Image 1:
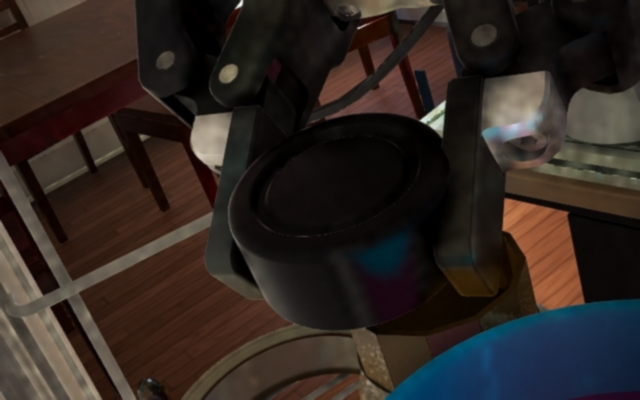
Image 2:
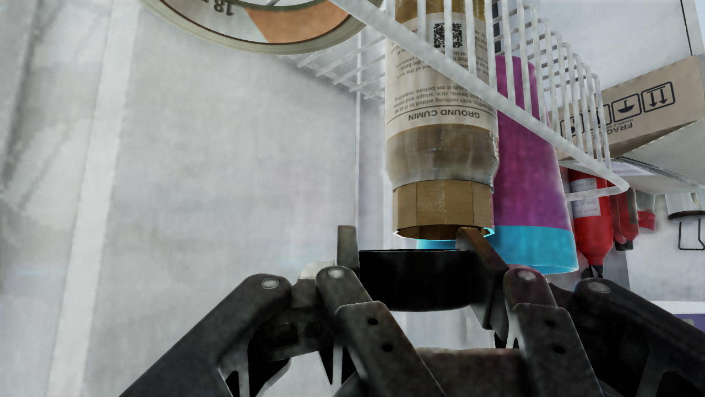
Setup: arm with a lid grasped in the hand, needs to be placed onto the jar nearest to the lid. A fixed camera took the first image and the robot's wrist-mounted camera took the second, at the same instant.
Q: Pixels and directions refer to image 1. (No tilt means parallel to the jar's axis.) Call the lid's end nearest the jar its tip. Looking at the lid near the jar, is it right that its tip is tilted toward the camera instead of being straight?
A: No
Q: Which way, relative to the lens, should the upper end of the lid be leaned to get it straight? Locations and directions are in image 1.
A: Away from the lens
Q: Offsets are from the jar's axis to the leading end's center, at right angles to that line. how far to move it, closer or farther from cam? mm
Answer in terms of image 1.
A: closer, 6 mm
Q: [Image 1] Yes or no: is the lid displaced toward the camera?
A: No
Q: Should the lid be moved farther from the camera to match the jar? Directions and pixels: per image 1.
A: No
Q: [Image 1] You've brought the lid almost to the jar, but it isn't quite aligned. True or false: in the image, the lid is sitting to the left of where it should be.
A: True
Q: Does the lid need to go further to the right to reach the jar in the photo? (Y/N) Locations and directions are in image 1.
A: Y
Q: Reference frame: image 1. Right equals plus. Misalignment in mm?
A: -12 mm
